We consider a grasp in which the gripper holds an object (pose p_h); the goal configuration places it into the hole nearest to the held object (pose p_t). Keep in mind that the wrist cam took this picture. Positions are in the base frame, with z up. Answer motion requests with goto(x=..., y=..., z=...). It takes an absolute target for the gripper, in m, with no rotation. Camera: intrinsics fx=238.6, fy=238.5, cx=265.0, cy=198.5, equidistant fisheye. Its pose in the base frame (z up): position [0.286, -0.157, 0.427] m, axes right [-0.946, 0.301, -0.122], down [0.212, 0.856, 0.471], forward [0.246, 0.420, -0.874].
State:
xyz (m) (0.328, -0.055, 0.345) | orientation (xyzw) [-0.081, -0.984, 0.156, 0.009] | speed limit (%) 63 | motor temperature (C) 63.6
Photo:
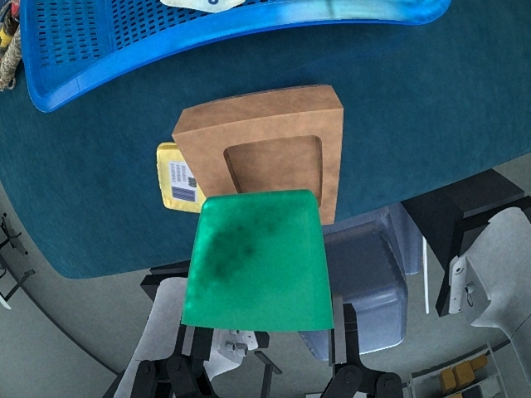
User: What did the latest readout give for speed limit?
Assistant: 63%
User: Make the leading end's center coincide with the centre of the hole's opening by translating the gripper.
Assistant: goto(x=0.320, y=-0.066, z=0.317)
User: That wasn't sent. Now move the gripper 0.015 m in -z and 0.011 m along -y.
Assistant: goto(x=0.328, y=-0.066, z=0.330)
